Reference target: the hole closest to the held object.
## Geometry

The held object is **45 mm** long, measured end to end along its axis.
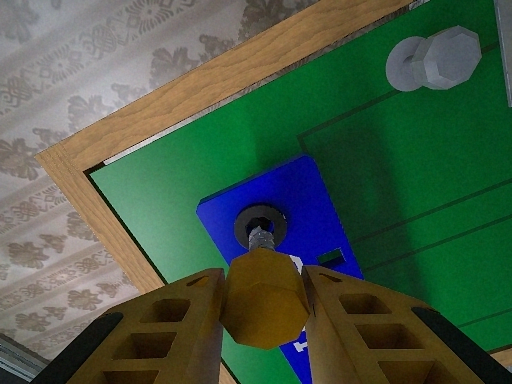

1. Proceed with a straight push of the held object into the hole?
Yes. It's lined up and straight, so slide it straight in.
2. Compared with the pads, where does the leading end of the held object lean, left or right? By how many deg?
left, 0.3°
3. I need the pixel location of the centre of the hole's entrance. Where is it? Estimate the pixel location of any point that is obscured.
(260, 229)
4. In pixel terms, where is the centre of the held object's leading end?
(261, 235)
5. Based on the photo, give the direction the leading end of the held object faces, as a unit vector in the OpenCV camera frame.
[0.00, -0.37, 0.93]
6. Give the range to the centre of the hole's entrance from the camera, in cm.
12.4 cm
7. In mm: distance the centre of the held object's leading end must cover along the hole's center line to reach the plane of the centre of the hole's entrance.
5.6 mm
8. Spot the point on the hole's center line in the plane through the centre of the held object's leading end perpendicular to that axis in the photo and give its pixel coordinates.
(260, 236)
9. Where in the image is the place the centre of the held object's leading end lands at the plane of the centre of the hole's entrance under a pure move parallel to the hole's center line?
(260, 229)
